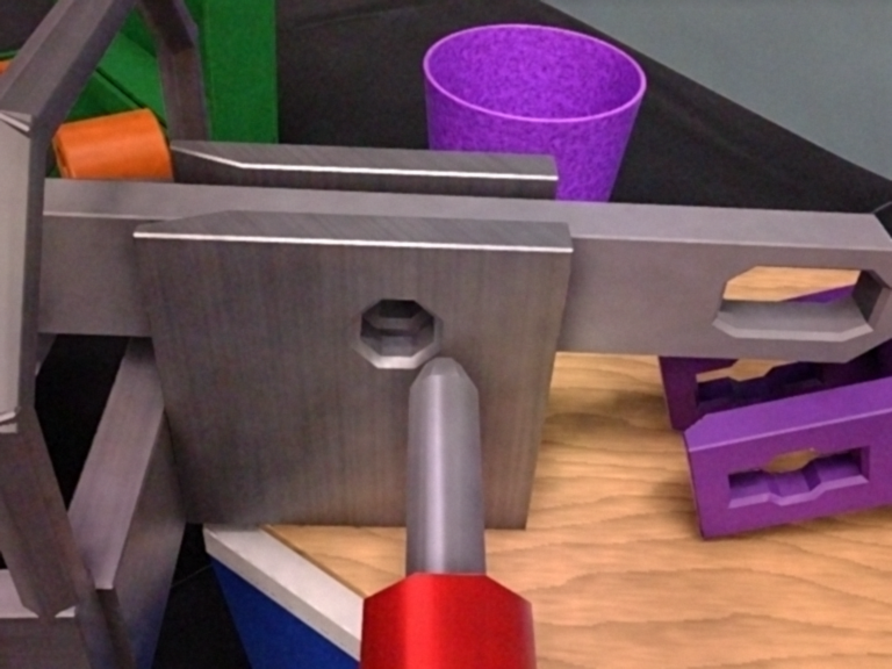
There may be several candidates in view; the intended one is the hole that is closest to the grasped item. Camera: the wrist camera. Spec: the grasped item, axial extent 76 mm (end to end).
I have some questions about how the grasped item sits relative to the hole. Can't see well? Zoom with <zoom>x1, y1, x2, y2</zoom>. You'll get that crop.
<zoom>250, 280, 590, 620</zoom>
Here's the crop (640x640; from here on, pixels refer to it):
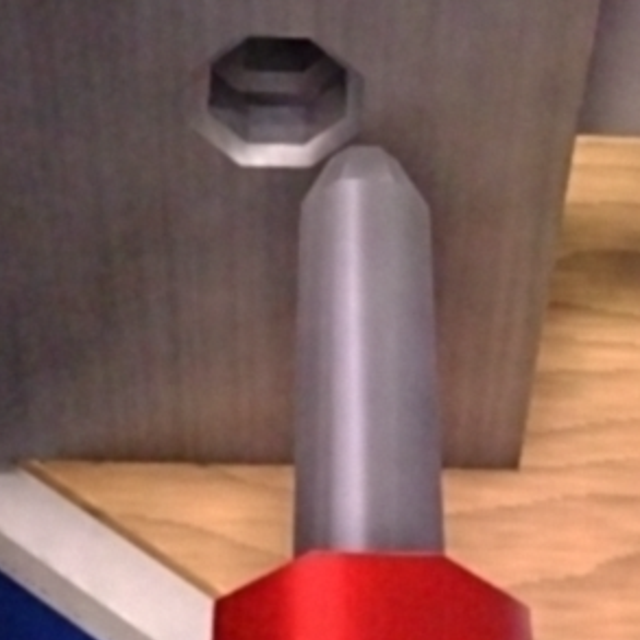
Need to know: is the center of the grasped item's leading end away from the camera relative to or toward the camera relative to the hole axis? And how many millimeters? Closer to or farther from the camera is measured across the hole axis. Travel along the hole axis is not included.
away, 2.9 mm
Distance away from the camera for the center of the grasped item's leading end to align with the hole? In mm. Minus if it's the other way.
-2.9
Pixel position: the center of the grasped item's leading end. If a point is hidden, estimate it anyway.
[363, 165]
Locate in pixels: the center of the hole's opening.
[278, 100]
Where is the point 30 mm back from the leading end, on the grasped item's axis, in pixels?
[367, 575]
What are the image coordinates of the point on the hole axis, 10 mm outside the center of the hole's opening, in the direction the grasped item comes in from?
[273, 207]
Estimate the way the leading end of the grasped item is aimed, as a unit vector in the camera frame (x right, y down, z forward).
[-0.01, -0.70, 0.71]
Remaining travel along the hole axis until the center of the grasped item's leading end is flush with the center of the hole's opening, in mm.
3.0 mm
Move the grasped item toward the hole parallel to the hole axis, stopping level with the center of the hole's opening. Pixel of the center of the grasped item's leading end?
[362, 135]
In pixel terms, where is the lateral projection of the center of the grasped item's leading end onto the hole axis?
[277, 130]
